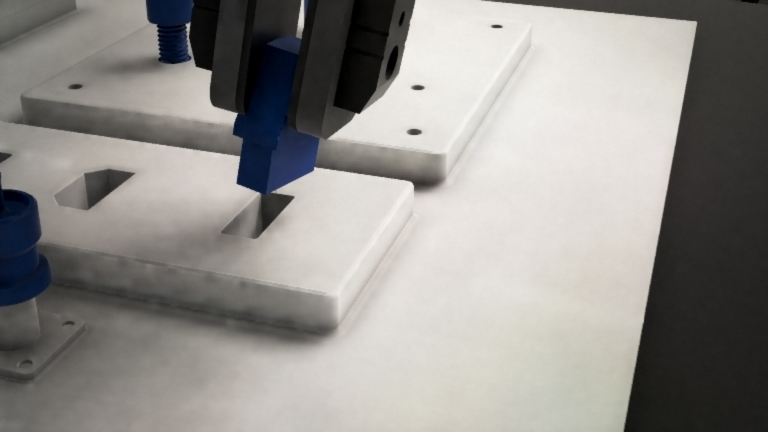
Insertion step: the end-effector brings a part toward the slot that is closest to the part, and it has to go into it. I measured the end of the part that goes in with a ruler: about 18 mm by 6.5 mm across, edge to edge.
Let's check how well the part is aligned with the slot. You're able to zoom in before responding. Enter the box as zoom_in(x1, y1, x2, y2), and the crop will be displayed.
zoom_in(50, 0, 410, 360)
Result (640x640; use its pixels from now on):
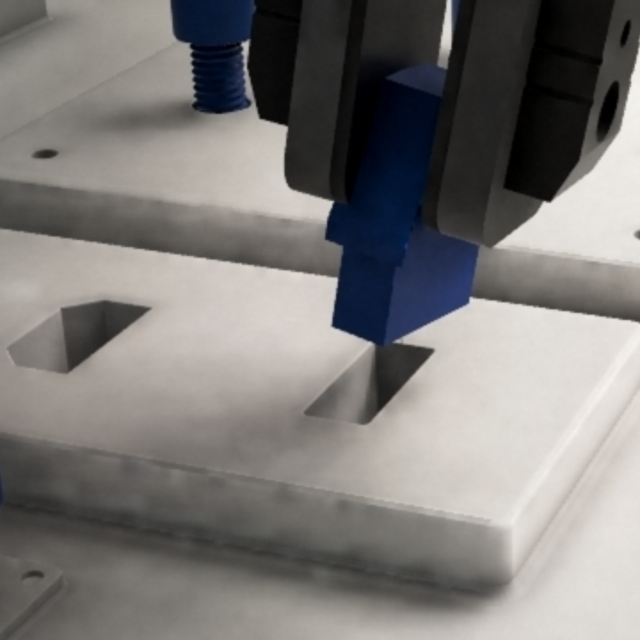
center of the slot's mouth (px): [371, 379]
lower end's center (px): [402, 314]
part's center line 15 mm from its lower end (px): [423, 183]
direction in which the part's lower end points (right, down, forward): [-0.19, 0.90, 0.40]
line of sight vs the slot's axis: 63.4°
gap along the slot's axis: 9 mm
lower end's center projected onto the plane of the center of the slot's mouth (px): [404, 385]
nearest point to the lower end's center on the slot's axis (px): [368, 308]

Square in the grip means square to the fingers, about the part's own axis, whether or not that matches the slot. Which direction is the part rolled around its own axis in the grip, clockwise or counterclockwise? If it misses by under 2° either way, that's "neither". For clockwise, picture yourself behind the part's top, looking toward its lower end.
clockwise

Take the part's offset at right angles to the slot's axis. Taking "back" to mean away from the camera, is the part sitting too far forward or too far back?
too far forward

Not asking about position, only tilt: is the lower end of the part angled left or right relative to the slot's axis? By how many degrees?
left, 10.4°

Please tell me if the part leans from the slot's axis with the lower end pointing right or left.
left

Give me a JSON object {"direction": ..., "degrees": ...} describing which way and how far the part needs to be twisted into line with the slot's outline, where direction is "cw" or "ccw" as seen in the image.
{"direction": "ccw", "degrees": 9.1}

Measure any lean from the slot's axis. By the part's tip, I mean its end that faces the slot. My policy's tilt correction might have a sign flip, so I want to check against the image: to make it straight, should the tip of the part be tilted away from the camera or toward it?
The tip should be tilted away from the camera.

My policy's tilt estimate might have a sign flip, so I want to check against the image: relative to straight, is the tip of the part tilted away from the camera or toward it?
The tip is tilted toward the camera.

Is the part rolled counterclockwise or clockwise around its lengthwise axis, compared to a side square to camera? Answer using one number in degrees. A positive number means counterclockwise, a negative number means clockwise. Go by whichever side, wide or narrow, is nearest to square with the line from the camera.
-28.2

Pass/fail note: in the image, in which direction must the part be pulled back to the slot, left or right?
Left
